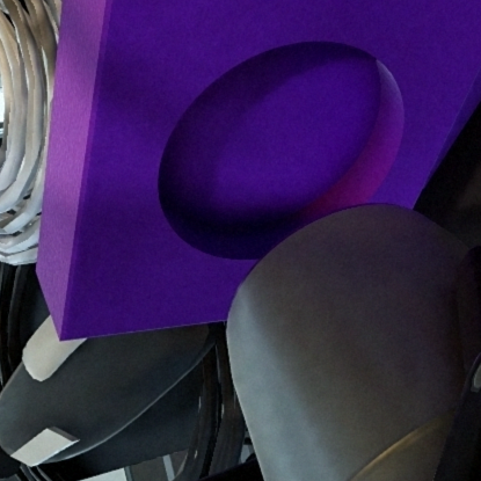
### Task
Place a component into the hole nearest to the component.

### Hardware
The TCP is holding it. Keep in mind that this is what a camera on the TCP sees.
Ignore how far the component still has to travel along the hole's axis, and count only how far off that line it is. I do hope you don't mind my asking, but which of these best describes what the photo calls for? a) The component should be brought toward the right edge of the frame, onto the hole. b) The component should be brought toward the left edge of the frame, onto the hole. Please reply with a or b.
a

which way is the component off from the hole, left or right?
left

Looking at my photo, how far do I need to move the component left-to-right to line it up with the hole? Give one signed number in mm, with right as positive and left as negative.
+7.2 mm

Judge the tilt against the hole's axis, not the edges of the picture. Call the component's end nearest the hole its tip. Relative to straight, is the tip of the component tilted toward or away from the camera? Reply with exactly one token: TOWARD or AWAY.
AWAY

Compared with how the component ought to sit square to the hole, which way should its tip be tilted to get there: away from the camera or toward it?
Toward it

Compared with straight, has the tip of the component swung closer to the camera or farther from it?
farther

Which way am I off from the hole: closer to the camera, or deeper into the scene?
Deeper into the scene.

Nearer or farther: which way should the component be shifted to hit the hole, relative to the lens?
Nearer
